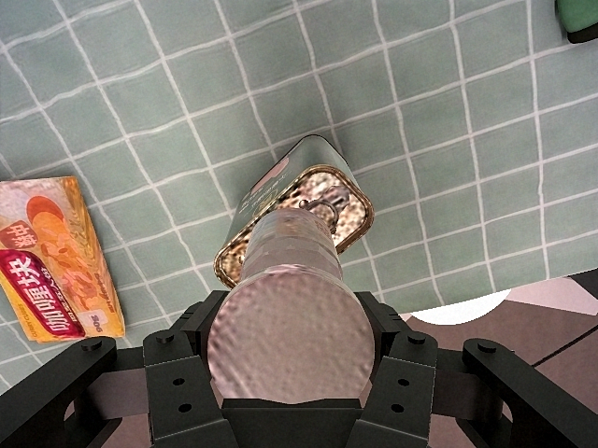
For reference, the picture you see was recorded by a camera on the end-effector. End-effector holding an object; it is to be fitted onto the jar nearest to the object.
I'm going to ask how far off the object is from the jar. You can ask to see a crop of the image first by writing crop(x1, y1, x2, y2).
crop(100, 108, 440, 448)
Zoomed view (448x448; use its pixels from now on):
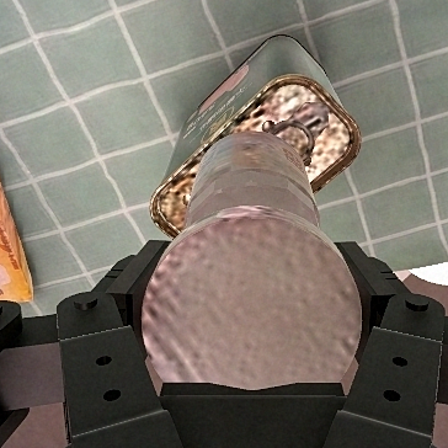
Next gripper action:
Swing the object's rear end 16.0° farther from the camera, pivoting on its leading end. Shift the object 9.6 mm farther from the camera. Then slide it straight on.
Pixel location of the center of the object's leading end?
(252, 304)
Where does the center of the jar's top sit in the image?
(252, 242)
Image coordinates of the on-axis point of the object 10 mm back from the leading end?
(252, 322)
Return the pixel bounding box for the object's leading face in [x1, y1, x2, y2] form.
[149, 205, 354, 396]
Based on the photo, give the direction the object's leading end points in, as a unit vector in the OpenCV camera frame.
[-0.02, -0.16, 0.99]
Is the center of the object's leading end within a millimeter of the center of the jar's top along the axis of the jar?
no
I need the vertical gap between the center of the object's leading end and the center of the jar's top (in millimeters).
40.8 mm
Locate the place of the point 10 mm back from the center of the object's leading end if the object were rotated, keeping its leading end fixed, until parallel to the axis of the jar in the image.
(252, 332)
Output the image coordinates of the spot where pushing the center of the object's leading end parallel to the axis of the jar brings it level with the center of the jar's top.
(251, 219)
